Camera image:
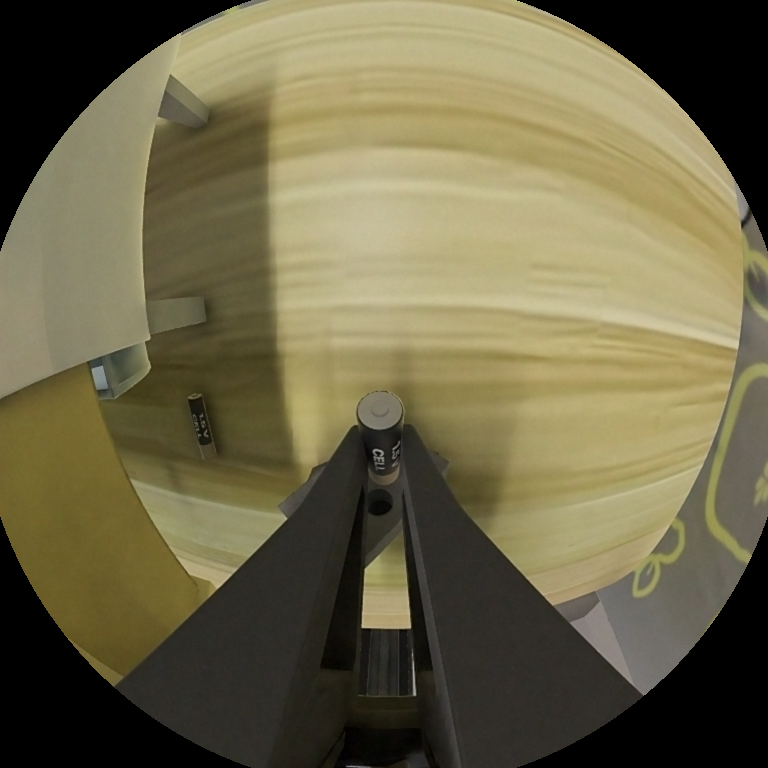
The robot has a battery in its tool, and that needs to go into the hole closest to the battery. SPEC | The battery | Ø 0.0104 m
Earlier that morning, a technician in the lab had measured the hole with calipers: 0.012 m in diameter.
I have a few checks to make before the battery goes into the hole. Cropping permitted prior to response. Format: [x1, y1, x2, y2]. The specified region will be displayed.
[290, 360, 480, 550]
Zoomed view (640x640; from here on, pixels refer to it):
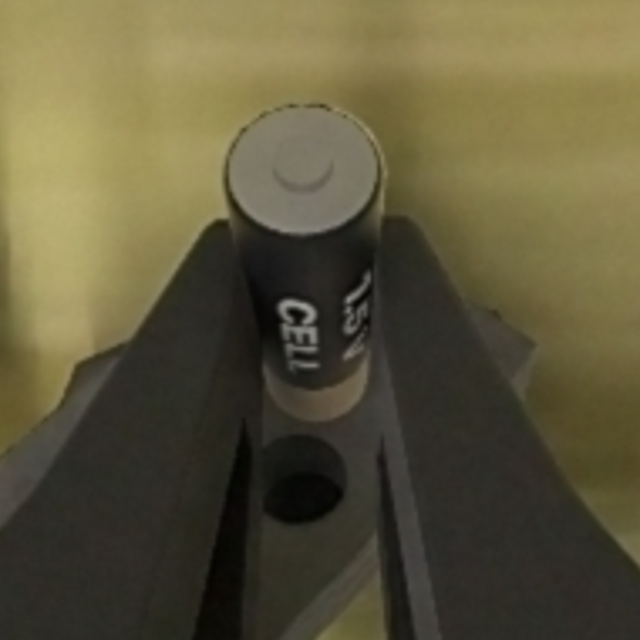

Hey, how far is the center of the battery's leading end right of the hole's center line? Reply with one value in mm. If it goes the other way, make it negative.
4.0

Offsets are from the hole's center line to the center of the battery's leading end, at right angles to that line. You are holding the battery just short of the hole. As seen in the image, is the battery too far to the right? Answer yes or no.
Yes

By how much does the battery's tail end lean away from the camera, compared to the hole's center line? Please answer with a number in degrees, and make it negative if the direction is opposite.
-11

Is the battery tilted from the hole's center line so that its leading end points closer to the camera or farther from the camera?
Farther

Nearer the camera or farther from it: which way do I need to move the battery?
Nearer the camera.

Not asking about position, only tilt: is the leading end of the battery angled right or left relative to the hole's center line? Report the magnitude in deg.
1° left

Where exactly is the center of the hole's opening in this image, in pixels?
(297, 478)

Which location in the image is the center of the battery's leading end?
(316, 375)

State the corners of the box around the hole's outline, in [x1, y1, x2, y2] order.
[247, 434, 347, 524]

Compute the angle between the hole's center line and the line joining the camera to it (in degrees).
22

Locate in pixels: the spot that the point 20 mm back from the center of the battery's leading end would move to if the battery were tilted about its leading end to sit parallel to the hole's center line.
(302, 268)

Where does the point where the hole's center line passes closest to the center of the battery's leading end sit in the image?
(282, 407)

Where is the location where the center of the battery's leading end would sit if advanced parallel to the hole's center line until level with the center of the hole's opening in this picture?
(326, 450)
